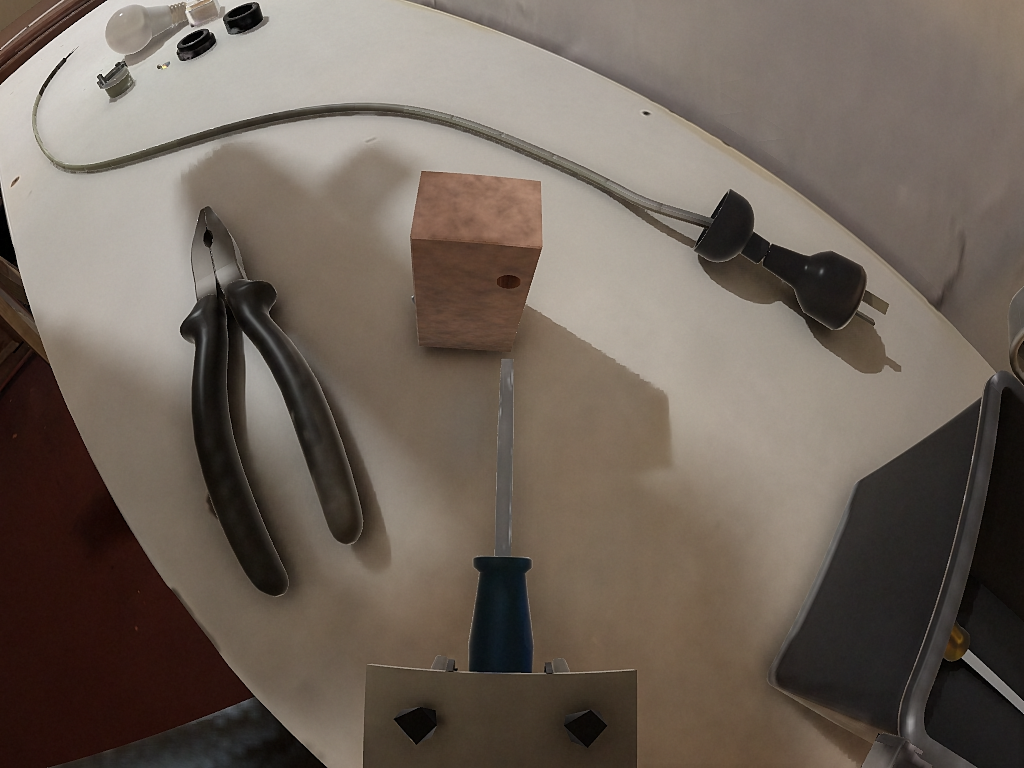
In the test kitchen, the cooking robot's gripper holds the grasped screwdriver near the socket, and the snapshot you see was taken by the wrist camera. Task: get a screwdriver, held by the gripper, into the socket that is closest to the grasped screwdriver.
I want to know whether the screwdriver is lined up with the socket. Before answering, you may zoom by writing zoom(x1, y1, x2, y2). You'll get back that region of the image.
zoom(430, 200, 680, 450)
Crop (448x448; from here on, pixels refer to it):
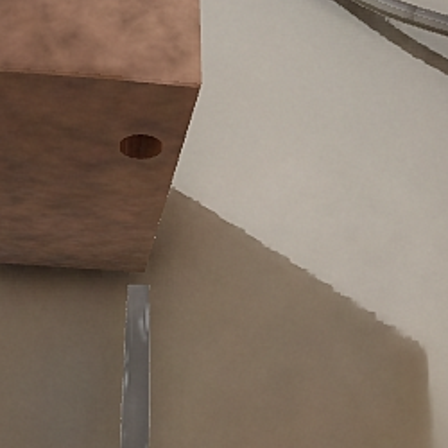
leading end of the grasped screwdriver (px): [138, 285]
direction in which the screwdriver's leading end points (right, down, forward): [0.02, -0.93, 0.36]
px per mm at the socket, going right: 5.1
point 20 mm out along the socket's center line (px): [138, 235]
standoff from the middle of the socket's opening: 27 mm
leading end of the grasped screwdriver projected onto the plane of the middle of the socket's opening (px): [141, 163]
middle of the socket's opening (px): [140, 146]
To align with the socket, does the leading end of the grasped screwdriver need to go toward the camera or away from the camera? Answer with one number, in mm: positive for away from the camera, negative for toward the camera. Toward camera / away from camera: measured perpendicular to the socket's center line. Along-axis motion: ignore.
-6
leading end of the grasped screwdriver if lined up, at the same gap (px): [138, 271]
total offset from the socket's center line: 6 mm
